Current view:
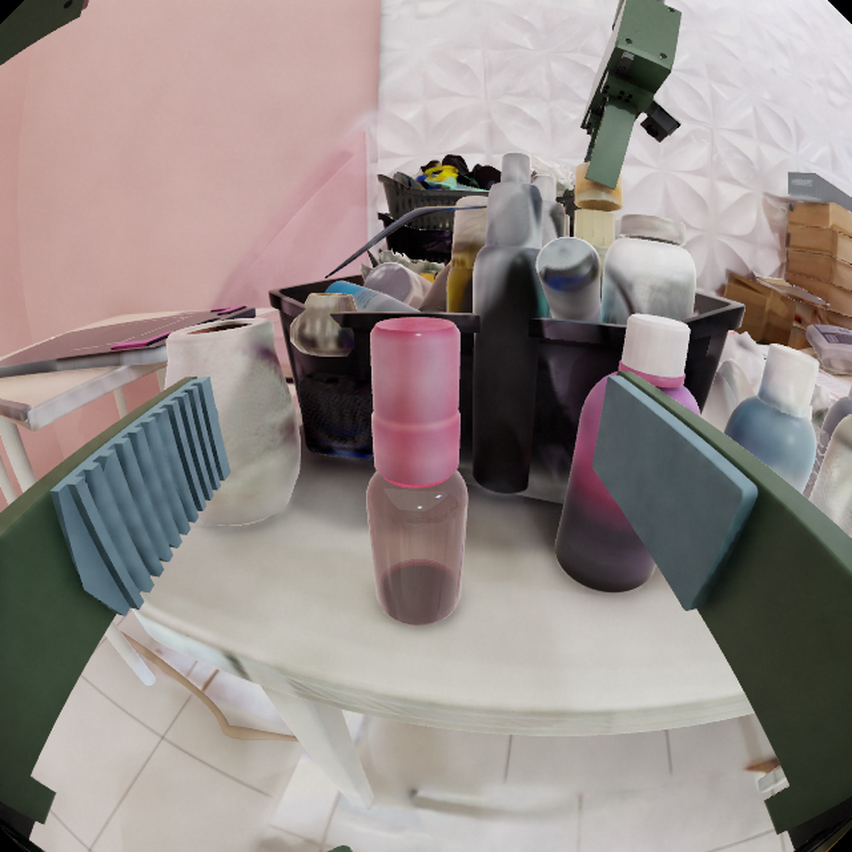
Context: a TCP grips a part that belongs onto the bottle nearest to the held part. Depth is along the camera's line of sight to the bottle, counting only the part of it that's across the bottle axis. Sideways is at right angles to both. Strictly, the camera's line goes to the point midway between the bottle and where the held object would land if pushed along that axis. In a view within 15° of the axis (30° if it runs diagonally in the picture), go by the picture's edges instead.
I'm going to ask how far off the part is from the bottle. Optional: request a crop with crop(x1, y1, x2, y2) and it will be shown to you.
crop(540, 150, 680, 290)
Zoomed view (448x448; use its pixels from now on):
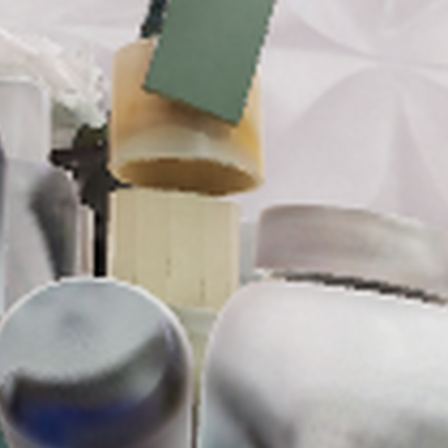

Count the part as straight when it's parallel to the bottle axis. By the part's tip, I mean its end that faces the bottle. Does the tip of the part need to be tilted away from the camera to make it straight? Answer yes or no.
yes

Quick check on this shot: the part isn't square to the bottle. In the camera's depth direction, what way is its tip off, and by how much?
Toward the camera, 7°
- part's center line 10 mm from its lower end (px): (186, 140)
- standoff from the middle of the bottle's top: 5 mm
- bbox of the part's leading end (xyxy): [109, 155, 264, 197]
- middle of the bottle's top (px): (175, 199)
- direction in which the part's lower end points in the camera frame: [-0.03, 0.95, 0.30]
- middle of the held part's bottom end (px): (186, 177)
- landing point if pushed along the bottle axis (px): (186, 197)

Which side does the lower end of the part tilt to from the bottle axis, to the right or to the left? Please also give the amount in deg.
1 degree right
